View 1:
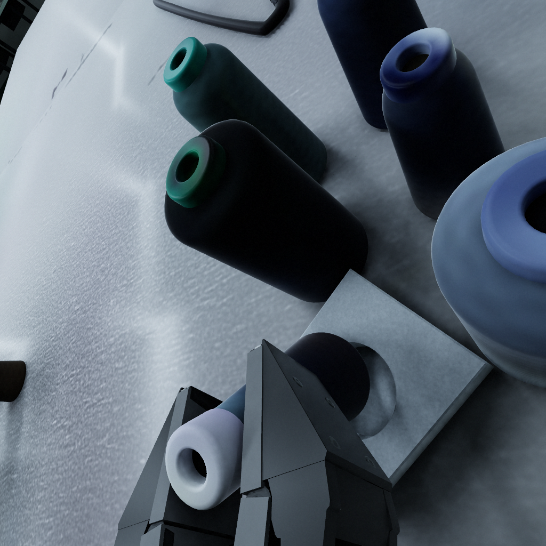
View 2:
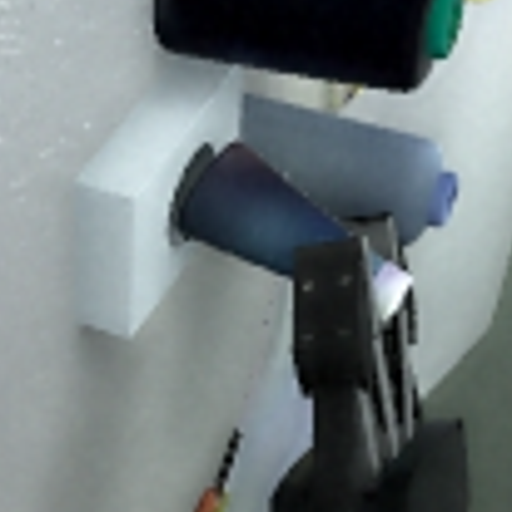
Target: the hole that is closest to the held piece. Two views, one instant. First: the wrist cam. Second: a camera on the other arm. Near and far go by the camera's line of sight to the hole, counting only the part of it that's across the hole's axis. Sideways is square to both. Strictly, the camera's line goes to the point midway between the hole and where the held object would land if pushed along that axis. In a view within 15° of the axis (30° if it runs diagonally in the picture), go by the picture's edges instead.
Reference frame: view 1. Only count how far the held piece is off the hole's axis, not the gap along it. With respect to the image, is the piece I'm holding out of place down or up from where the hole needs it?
up
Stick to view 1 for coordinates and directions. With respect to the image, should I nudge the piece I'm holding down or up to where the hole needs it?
down
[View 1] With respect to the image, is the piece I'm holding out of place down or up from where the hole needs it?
up
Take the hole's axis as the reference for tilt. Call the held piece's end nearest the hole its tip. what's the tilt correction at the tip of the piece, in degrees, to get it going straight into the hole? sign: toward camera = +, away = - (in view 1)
+7°
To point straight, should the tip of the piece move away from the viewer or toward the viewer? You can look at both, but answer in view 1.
toward
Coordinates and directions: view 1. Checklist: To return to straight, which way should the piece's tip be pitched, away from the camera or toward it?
The tip should be pitched 7° toward the camera.
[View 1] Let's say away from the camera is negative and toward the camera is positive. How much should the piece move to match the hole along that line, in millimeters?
+8.6 mm
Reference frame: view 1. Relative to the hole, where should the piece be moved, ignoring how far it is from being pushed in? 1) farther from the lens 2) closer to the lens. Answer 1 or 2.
2
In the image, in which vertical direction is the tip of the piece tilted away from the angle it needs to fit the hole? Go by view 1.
Up
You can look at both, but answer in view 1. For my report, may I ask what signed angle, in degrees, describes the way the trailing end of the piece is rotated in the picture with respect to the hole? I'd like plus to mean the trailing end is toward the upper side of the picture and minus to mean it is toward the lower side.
-16°
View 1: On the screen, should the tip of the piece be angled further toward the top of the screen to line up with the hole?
No
